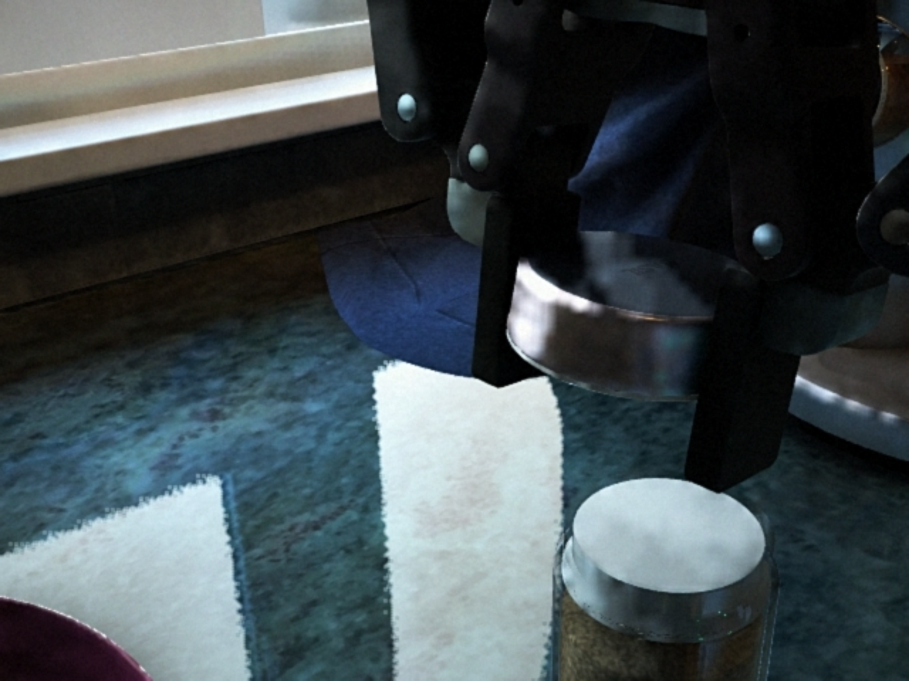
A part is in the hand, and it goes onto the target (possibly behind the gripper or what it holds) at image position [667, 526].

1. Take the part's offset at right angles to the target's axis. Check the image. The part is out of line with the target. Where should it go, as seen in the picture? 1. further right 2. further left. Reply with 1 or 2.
1
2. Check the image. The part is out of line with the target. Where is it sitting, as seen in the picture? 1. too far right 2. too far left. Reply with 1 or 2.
2
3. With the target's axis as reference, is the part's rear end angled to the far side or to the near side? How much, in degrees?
Far side, 3°
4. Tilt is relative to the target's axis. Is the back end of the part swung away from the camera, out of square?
Yes
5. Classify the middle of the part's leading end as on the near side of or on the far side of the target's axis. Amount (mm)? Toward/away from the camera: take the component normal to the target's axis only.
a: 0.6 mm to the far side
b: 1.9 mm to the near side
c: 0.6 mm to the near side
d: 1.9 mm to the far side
d
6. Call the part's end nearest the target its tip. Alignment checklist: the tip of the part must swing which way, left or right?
right
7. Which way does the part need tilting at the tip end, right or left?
Right
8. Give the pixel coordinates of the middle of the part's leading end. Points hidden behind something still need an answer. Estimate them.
(628, 345)
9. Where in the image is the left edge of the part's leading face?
(506, 325)
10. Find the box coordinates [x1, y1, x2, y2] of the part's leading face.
[506, 298, 752, 403]
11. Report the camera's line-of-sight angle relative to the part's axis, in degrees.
67°
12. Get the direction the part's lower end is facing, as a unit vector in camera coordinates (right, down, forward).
[-0.10, 0.91, 0.41]
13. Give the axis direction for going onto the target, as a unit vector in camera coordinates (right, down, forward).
[0.03, 0.90, 0.44]
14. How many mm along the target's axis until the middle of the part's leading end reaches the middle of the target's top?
37.7 mm
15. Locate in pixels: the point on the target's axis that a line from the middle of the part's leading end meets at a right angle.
(680, 353)
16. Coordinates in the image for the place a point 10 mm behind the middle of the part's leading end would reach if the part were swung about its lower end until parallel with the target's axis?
(630, 295)
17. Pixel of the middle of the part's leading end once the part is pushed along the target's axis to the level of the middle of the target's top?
(620, 516)
